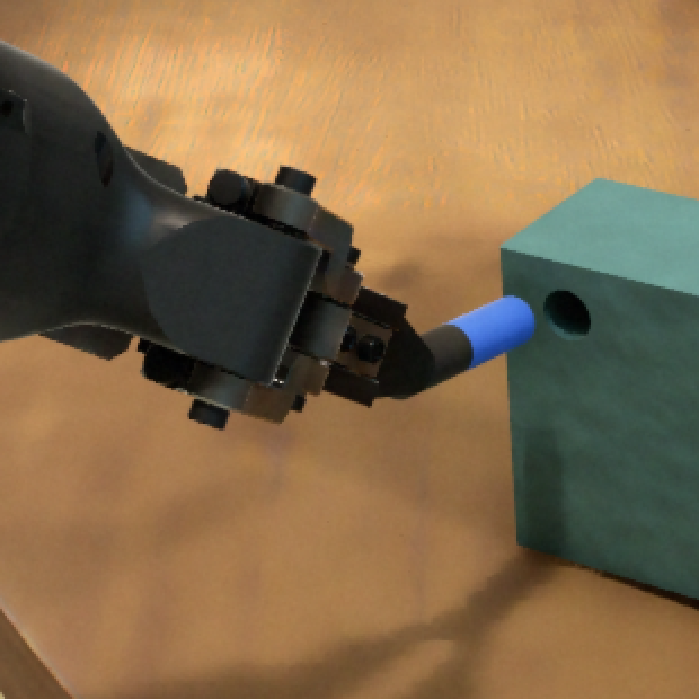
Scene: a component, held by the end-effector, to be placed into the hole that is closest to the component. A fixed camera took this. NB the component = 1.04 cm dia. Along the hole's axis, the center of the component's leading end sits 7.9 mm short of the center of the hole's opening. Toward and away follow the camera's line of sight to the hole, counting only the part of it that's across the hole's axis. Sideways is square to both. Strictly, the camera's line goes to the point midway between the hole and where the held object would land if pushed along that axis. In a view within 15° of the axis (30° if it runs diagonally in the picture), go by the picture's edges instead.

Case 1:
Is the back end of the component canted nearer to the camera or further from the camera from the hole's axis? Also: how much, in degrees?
nearer, 7 deg
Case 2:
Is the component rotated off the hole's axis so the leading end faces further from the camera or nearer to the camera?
further
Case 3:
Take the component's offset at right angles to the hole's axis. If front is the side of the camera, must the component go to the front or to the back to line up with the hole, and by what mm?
To the front, 4.3 mm.
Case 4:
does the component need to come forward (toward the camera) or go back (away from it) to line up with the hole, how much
forward, 4.3 mm
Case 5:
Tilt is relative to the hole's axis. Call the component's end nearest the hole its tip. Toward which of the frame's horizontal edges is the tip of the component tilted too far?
Toward the bottom edge
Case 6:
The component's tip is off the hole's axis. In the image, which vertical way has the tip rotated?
Down
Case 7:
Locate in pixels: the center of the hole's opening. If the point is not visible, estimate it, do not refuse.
(566, 315)
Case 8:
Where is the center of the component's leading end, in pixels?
(517, 318)
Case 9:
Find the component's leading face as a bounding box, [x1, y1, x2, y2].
[496, 294, 538, 343]
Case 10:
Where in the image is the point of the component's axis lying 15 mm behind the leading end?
(476, 337)
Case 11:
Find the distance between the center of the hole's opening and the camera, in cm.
72.8 cm
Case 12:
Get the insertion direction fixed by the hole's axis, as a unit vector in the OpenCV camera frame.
[0.61, -0.37, 0.70]
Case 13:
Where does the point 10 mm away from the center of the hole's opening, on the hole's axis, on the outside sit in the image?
(540, 335)
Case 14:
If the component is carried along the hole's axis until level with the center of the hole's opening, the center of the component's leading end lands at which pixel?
(538, 303)
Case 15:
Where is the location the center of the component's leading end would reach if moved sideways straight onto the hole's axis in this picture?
(545, 331)
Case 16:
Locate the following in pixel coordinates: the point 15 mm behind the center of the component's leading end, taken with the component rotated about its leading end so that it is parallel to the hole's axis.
(476, 348)
